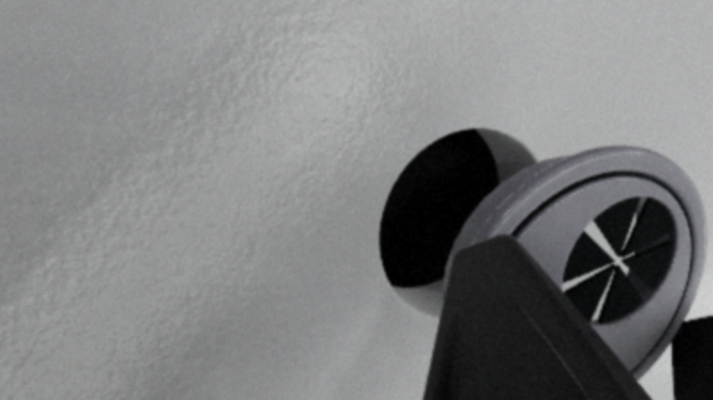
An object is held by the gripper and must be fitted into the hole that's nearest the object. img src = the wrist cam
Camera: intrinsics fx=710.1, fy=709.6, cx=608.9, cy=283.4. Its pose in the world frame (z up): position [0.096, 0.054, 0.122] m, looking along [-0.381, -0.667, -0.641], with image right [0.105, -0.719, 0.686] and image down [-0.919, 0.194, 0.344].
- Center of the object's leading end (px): [549, 267]
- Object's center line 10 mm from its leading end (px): [578, 290]
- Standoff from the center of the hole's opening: 50 mm
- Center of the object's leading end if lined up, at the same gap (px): [599, 293]
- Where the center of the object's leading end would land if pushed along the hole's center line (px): [421, 200]
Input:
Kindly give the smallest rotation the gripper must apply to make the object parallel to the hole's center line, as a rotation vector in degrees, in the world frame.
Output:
[5, 6, 0]
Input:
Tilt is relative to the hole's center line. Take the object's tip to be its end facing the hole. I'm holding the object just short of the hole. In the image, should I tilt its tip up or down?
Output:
Down
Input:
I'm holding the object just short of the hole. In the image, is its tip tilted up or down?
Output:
Up
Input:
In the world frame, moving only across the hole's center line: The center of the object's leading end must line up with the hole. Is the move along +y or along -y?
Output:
-y
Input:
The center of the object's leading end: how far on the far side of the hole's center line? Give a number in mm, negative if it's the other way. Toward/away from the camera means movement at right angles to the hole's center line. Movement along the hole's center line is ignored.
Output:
-18
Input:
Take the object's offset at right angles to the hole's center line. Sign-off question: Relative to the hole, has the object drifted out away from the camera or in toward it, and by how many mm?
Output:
In toward the camera, 18 mm
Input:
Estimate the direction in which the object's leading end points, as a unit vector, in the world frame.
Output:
[0.11, -0.09, -0.99]
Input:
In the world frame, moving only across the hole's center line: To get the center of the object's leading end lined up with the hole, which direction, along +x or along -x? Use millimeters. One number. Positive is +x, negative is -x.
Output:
-9
